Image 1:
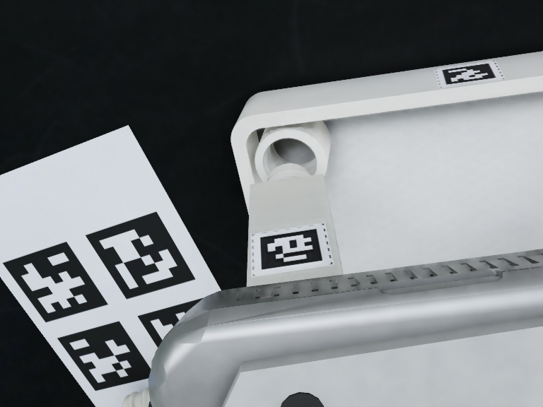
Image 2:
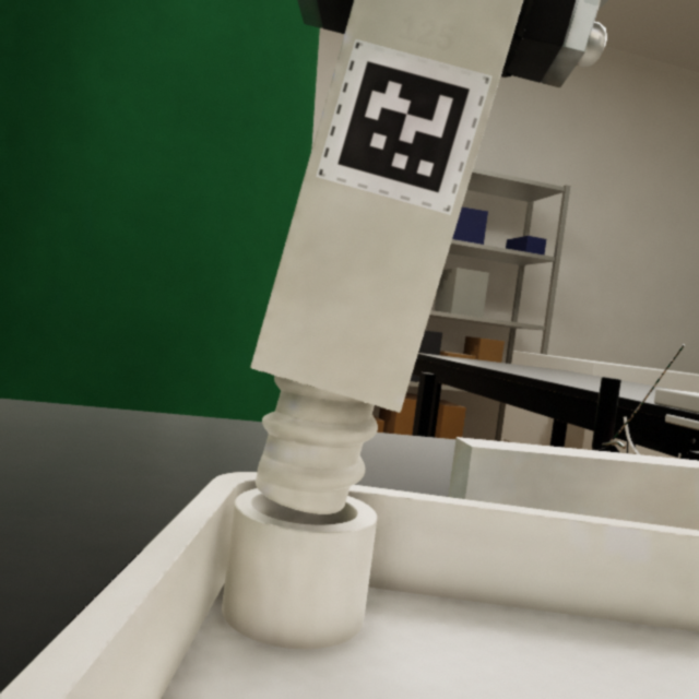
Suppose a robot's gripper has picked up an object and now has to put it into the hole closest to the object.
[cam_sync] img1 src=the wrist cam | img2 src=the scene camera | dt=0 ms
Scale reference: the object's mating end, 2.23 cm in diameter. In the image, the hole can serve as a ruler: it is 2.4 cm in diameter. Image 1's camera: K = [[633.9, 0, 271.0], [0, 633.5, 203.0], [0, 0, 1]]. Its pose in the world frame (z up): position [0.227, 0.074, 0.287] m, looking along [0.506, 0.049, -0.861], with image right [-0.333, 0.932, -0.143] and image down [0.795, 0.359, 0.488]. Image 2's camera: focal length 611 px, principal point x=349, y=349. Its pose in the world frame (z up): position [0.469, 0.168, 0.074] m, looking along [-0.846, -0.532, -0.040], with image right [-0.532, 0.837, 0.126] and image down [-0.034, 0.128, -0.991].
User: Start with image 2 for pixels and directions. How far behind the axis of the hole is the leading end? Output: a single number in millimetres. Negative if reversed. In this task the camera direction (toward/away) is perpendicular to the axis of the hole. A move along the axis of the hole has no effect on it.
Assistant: -7.5
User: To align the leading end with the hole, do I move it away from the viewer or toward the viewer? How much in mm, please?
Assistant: away, 7.5 mm
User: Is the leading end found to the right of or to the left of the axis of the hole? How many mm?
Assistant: left, 1.6 mm
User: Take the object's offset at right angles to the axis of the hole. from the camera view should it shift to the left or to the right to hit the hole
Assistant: to the right
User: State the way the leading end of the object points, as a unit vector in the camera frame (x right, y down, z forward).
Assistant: [-0.28, 0.96, 0.06]
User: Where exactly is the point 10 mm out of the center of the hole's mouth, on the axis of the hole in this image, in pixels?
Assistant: x=310, y=463
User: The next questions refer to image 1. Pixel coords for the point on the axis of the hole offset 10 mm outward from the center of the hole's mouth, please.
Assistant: x=286, y=173
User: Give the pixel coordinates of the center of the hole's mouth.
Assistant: x=289, y=163
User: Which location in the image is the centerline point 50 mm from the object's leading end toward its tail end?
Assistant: x=294, y=242
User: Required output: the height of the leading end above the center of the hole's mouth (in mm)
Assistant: 4.3 mm
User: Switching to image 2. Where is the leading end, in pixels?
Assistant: x=299, y=496
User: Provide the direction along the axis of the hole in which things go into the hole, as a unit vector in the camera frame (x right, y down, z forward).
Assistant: [-0.13, 0.99, 0.04]
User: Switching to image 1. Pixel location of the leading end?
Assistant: x=289, y=182
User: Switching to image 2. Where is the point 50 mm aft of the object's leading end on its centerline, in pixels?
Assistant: x=363, y=274
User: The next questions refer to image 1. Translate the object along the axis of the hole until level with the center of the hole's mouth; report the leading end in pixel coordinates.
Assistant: x=290, y=178
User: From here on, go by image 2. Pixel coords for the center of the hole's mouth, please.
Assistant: x=304, y=506
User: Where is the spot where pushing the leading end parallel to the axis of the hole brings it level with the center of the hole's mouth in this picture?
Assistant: x=296, y=515
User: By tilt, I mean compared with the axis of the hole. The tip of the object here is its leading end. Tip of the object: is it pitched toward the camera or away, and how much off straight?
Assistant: Away, 2°
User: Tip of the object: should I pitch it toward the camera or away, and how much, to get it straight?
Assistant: Toward, 2°
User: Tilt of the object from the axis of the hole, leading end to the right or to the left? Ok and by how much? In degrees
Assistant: left, 9°
